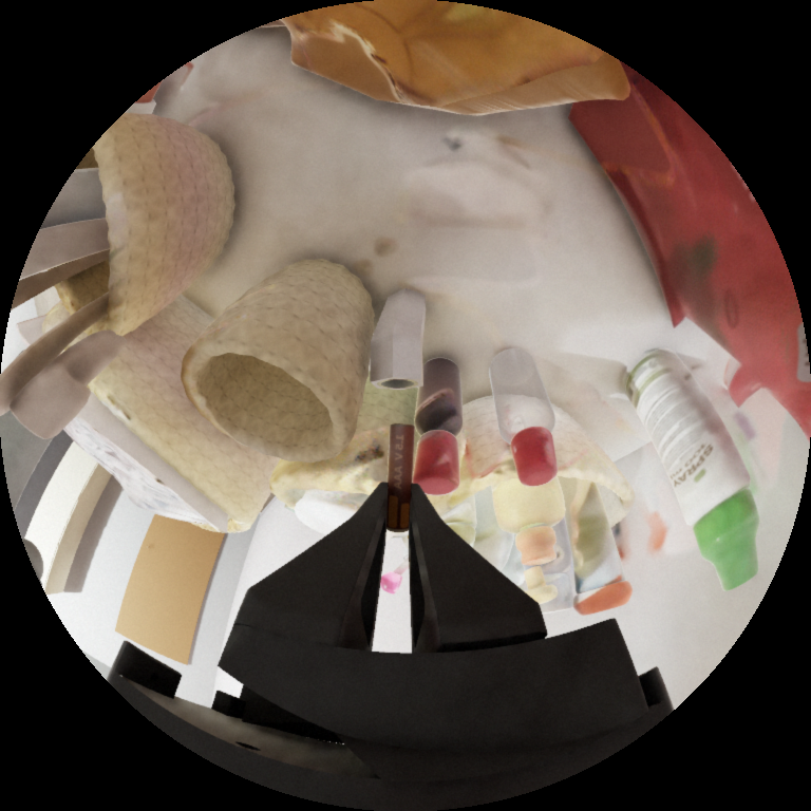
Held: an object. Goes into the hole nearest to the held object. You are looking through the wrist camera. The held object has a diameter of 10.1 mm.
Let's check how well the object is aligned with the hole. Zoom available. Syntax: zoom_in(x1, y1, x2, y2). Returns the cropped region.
zoom_in(280, 340, 490, 550)
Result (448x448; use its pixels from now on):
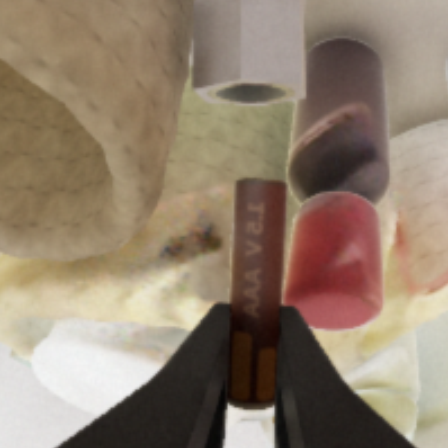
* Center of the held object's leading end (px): (260, 180)
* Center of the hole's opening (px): (251, 94)
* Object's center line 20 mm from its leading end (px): (256, 285)
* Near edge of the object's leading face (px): (261, 178)
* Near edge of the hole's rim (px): (250, 85)
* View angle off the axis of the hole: 76.9°
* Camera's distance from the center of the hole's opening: 12.3 cm
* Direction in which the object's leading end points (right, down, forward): [0.04, -0.99, 0.13]
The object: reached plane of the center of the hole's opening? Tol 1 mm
No
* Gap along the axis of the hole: 18.4 mm
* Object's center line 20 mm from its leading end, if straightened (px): (262, 285)
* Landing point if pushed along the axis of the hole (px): (259, 86)
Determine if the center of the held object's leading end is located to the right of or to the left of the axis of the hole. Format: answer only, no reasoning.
Right
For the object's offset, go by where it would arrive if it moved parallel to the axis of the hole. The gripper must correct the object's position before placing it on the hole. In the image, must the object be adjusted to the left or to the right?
To the left
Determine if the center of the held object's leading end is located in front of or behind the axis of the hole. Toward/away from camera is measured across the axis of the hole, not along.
In front
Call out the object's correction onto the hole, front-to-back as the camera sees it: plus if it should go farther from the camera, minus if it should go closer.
+6.7 mm
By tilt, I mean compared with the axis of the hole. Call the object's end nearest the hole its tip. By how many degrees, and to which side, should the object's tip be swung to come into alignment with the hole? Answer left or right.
3.2 degrees, left
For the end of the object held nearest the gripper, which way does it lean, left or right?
left
